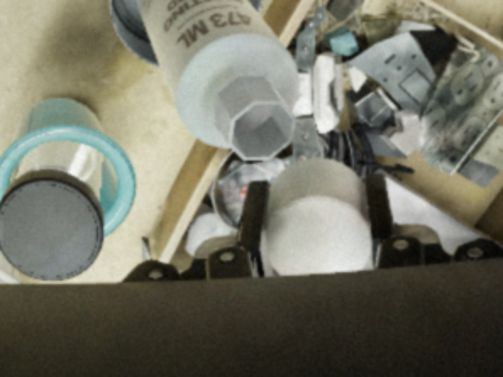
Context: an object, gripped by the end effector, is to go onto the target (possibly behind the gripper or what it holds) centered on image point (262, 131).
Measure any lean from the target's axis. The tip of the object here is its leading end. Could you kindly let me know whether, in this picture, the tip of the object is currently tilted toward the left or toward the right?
The tip is tilted toward the right.
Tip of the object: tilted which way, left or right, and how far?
16° to the right
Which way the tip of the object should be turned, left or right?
It should be turned to the left.
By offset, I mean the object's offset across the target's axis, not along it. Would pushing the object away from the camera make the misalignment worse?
Yes
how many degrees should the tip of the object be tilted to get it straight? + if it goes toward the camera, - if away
+19°
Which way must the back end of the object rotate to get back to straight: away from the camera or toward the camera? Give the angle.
Away from the camera, 19°
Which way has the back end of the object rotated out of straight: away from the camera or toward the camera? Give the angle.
Toward the camera, 19°
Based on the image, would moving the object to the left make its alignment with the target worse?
No
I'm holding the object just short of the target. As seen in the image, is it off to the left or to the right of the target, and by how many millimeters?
To the right, 3.6 mm
